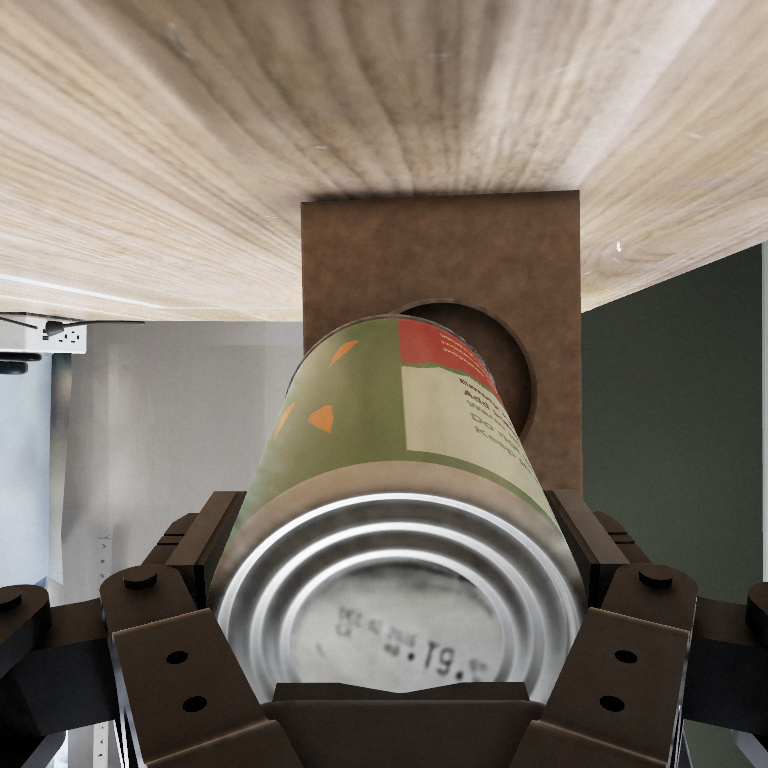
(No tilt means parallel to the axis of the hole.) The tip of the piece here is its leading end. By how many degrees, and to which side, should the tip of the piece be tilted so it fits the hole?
6° to the right
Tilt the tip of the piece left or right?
Right
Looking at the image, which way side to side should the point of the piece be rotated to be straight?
Right
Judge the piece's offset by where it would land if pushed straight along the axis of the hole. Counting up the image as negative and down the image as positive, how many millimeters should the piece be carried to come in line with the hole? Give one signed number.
-6.6 mm
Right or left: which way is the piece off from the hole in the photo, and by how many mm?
Left, 13.9 mm
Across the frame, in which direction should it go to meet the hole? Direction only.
right
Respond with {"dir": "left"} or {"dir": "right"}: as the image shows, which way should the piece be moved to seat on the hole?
{"dir": "right"}
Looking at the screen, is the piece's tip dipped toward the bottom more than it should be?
No
